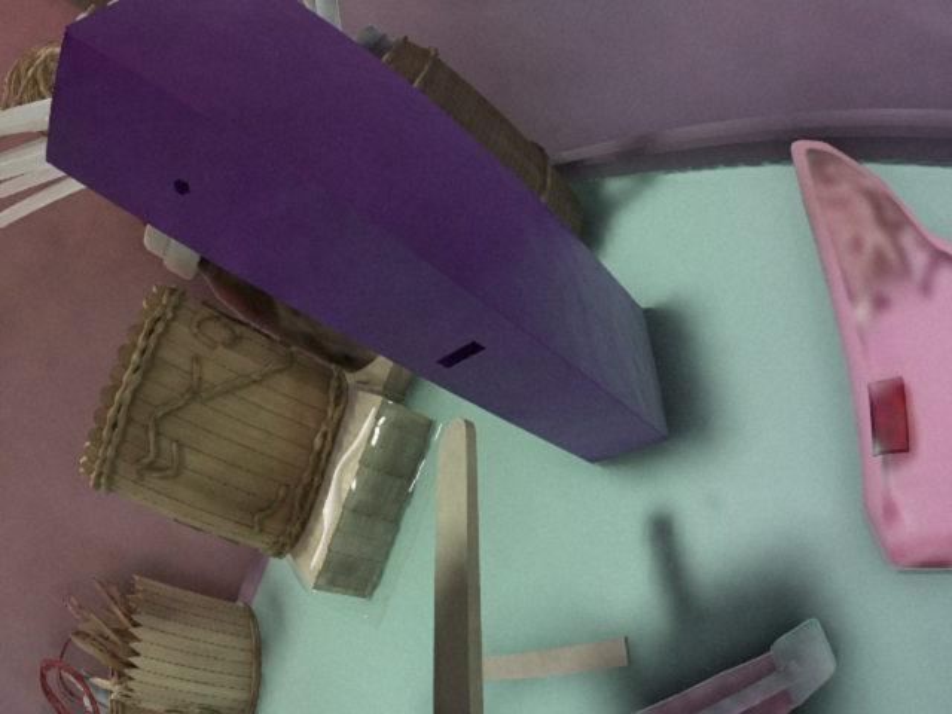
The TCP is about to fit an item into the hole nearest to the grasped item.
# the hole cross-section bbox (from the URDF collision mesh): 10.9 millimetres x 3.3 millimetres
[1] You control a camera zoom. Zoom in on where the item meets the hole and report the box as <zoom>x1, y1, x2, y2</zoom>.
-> <zoom>240, 250, 610, 620</zoom>
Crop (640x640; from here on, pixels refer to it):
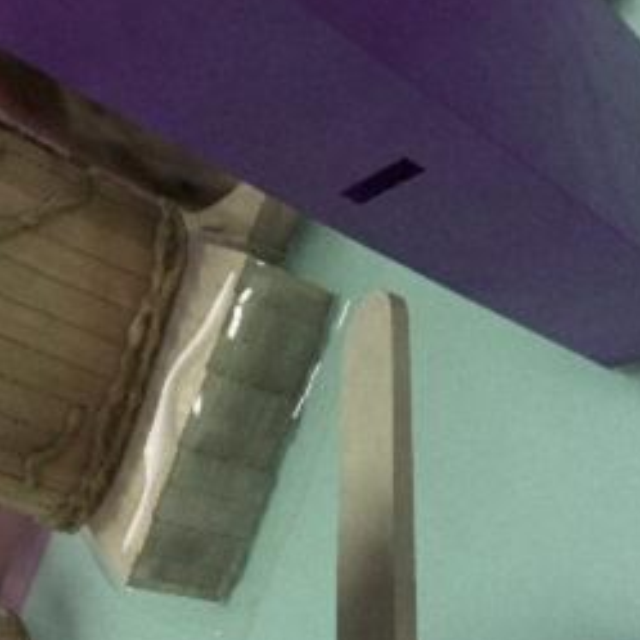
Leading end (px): (374, 297)
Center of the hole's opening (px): (381, 182)
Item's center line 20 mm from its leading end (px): (374, 480)
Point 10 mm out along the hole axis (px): (375, 259)
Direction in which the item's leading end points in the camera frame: [-0.02, -0.73, 0.68]
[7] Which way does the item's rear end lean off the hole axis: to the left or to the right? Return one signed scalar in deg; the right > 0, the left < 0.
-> 3.0
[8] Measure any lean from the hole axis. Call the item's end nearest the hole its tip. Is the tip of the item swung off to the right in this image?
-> No.
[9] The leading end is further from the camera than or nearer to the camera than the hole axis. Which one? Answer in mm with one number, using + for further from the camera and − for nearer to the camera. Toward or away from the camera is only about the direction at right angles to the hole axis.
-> 0
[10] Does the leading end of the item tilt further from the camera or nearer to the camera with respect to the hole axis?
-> Further
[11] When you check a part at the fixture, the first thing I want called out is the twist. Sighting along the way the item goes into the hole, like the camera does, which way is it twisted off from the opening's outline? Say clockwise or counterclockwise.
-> counterclockwise
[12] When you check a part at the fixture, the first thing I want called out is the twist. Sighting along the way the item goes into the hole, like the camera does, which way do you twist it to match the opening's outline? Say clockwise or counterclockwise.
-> clockwise
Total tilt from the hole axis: 9.4°
